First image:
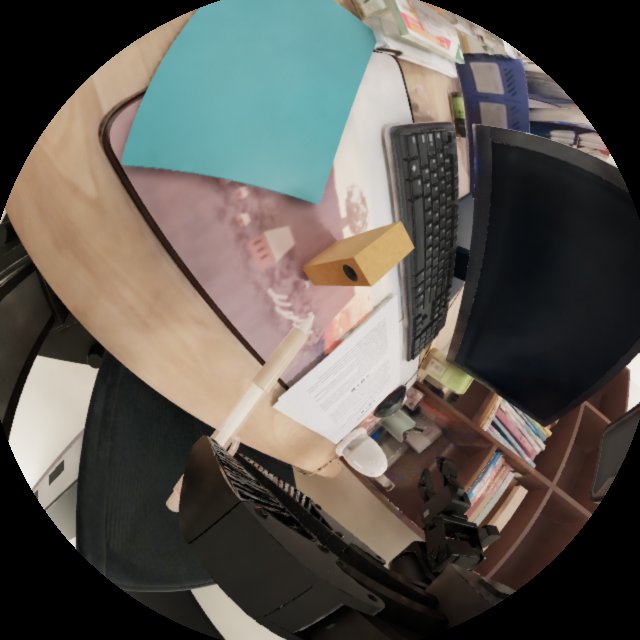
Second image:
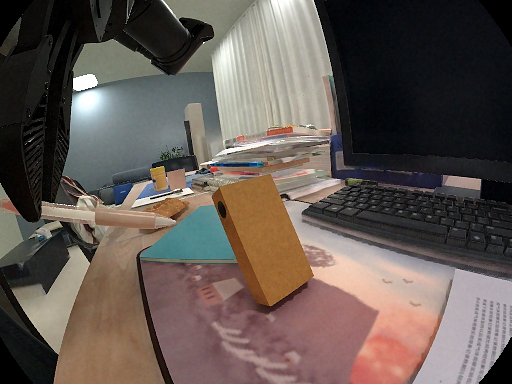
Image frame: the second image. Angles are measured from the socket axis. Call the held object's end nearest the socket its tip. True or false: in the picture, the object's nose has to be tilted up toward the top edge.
True
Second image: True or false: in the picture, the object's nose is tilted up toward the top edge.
False
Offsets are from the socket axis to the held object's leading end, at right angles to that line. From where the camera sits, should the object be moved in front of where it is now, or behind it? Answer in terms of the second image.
behind
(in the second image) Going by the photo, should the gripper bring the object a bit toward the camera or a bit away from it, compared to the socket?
A bit away from the camera, 5 mm.
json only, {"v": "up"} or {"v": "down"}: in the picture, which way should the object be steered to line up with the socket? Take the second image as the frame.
{"v": "down"}
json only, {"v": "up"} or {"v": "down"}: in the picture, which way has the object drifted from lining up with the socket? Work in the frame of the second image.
{"v": "up"}
